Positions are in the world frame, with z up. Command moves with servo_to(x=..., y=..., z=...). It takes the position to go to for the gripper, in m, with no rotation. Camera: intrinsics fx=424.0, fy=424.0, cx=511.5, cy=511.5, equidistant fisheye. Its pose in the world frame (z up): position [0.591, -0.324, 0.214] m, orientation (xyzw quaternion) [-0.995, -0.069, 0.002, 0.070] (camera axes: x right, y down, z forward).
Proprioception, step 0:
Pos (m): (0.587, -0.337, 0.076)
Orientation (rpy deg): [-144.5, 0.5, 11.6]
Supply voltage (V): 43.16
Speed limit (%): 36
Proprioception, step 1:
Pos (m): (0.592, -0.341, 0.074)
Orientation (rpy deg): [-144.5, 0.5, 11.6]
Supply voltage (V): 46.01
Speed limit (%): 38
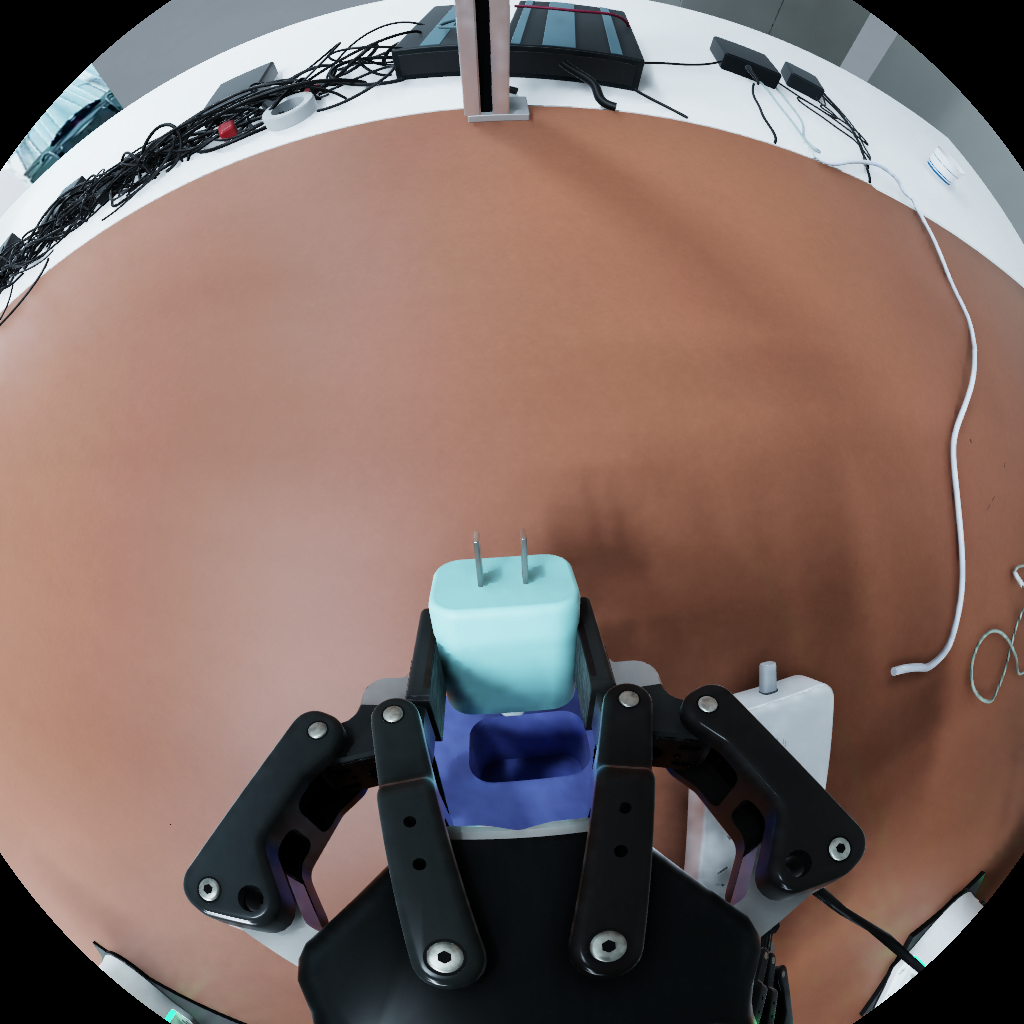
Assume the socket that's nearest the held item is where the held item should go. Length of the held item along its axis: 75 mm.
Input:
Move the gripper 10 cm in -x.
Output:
servo_to(x=0.492, y=-0.341, z=0.074)
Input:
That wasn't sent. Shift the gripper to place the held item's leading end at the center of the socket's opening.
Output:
servo_to(x=0.600, y=-0.353, z=0.076)
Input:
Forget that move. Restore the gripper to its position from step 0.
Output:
servo_to(x=0.587, y=-0.337, z=0.076)
